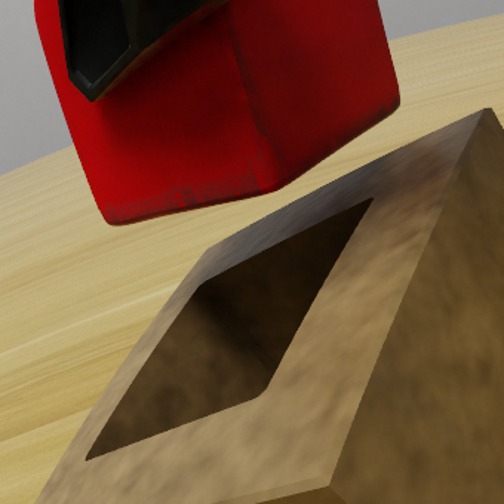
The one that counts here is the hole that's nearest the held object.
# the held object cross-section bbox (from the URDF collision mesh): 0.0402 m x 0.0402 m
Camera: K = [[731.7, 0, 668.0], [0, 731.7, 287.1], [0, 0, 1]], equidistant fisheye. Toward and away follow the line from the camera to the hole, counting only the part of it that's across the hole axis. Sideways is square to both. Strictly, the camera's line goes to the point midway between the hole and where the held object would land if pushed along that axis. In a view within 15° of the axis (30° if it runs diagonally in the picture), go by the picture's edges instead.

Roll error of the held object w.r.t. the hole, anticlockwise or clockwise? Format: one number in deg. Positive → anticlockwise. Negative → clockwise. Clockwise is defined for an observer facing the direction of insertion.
-5.6

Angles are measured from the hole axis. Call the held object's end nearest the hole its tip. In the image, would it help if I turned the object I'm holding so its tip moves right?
Yes

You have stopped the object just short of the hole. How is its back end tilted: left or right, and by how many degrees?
Right, 15.1°

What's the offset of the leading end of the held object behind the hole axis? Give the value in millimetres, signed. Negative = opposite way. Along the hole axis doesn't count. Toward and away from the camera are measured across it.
22.3

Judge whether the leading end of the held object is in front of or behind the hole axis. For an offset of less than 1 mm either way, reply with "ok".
Behind

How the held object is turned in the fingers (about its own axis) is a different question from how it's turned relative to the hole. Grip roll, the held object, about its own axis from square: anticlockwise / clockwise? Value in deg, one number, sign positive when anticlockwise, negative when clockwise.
-5.0

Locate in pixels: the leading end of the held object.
(256, 165)

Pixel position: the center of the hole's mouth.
(222, 325)

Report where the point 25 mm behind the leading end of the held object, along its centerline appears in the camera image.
(212, 20)

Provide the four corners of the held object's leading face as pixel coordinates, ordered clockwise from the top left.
(103, 233), (241, 146), (408, 107), (279, 195)

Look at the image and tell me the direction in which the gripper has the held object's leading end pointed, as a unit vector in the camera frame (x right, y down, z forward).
[0.16, 0.87, 0.47]

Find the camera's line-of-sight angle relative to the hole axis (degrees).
73.7°

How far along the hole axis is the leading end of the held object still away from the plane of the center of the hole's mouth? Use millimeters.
11.1 mm

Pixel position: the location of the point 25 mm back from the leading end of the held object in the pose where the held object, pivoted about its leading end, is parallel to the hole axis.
(175, 40)

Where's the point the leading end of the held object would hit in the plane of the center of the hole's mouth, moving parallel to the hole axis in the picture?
(292, 218)

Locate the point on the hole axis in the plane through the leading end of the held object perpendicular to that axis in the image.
(173, 264)
